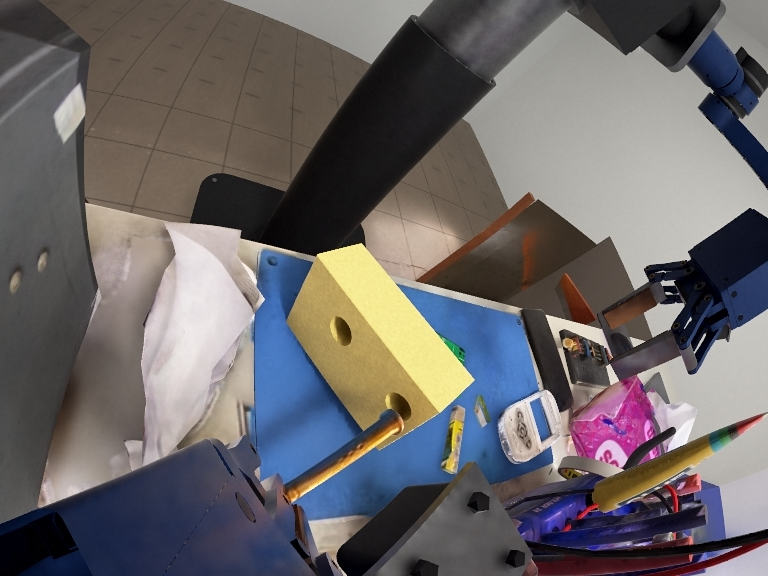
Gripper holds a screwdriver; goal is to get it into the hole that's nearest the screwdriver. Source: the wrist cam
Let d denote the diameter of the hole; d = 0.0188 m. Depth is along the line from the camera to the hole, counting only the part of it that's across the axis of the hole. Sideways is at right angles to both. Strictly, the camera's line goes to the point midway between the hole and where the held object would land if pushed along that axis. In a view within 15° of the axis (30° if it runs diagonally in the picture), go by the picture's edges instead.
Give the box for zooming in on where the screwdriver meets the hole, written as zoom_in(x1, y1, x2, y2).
zoom_in(300, 350, 440, 490)
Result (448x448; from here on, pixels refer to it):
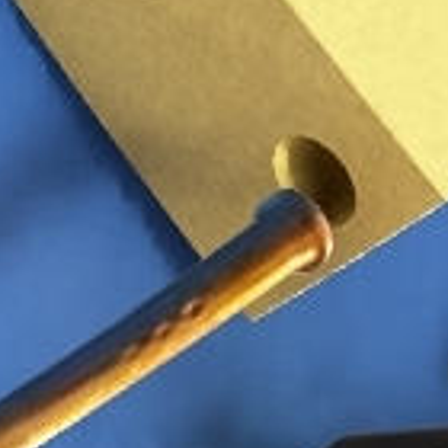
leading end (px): (310, 219)
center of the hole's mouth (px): (314, 182)
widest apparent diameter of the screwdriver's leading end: 85 px
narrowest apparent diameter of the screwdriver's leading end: 37 px
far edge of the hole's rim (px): (289, 201)
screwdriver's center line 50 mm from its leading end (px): (76, 384)
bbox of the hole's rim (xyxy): [273, 135, 356, 226]
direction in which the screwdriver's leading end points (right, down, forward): [0.73, -0.36, 0.58]
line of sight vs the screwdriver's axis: 64°
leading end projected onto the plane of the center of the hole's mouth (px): (338, 197)
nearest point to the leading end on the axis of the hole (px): (286, 202)
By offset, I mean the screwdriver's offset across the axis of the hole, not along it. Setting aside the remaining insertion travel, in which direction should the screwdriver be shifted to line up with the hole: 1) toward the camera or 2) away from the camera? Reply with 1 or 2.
2
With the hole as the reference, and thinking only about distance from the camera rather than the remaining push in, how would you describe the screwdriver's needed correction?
Further from the camera
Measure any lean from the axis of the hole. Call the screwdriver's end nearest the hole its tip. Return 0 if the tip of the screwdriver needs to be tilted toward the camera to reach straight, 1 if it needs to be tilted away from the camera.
1
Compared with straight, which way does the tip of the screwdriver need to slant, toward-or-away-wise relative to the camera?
Away from the camera
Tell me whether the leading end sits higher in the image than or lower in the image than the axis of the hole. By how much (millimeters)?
lower, 4.9 mm
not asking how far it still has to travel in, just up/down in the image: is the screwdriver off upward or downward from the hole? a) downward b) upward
a
